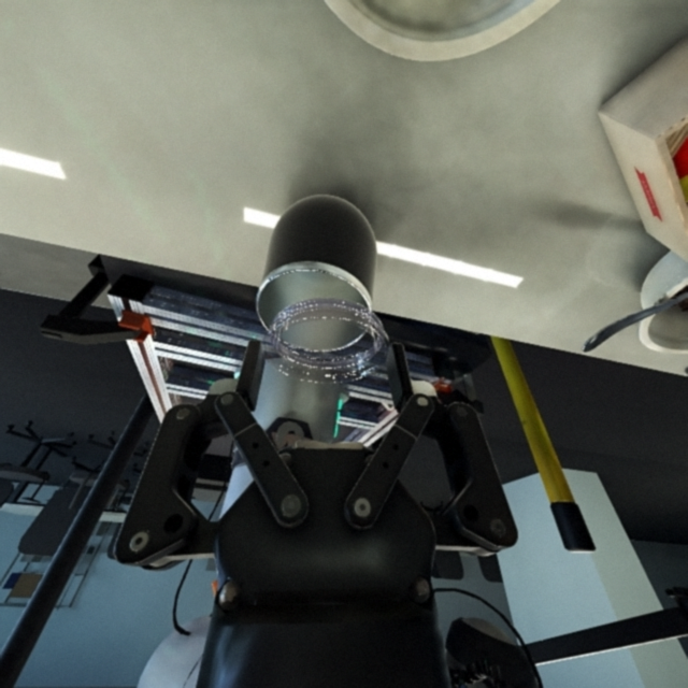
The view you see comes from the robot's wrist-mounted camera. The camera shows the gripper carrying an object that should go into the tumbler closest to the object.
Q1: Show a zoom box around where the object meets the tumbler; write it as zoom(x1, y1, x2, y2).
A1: zoom(150, 200, 400, 450)
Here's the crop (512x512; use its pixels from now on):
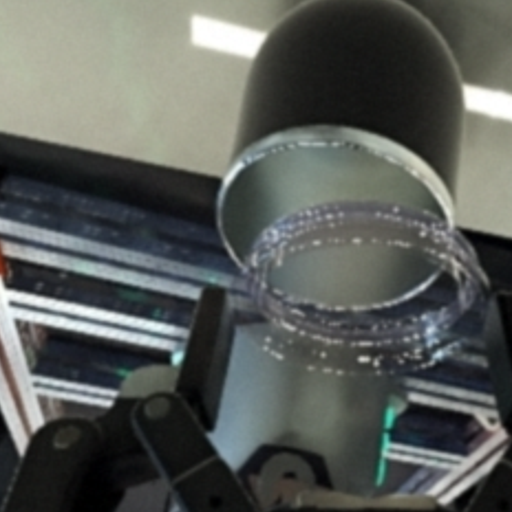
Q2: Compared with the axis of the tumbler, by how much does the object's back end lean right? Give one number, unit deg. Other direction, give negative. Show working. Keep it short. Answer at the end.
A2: Leading end at [363, 272]
10 mm back along its center line: [362, 299]
If it were straight, that would be at [360, 297]
The difference has a component of 2.5 px right
At about 3.26 px/mm, that's 2.5 / 3.26 = 0.8 mm
Its back end leans asin(0.8 / 10) = 5° that way, so its leading end points left
So: 5
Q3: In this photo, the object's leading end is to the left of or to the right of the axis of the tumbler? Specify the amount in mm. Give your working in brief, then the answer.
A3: Leading end at [363, 272], tumbler at [335, 239]
Gap along the axis ≈ 13.6 mm
Pushed straight in, it lands at [367, 242]
Its miss has a component of 31.2 px right
Scale that way ≈ 3.03 px/mm
Offset = 31.2 / 3.03 = 10.3 mm
So: Right, 10.3 mm
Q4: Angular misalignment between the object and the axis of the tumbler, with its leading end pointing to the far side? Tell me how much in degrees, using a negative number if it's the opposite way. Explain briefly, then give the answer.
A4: Leading end at [363, 272]
10 mm back along its center line: [362, 299]
If it were straight, that would be at [360, 297]
The difference has a component of 1.7 px to the far side
At about 2.02 px/mm, that's 1.7 / 2.02 = 0.8 mm
Its back end leans asin(0.8 / 10) = 5° that way, so its leading end points to the near side
So: -5
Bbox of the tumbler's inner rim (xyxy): [220, 146, 448, 307]
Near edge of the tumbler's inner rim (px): [345, 147]
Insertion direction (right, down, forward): [0.05, -0.77, 0.63]
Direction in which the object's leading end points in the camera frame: [-0.01, -0.83, 0.56]
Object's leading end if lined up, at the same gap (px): [330, 269]
